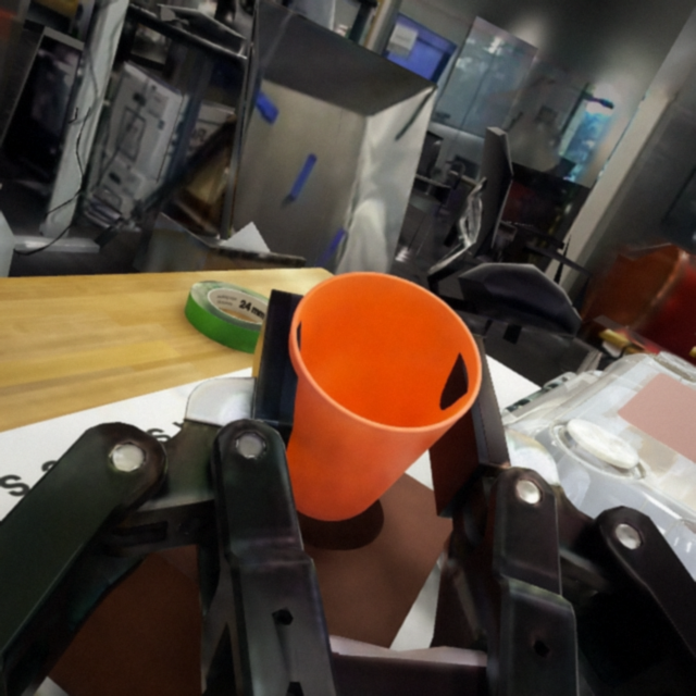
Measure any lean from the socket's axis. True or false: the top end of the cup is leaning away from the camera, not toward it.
False
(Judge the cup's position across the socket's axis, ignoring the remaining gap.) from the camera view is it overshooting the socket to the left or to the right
to the right
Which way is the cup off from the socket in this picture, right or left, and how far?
Right, 1 mm
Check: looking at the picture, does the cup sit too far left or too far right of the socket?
Too far right
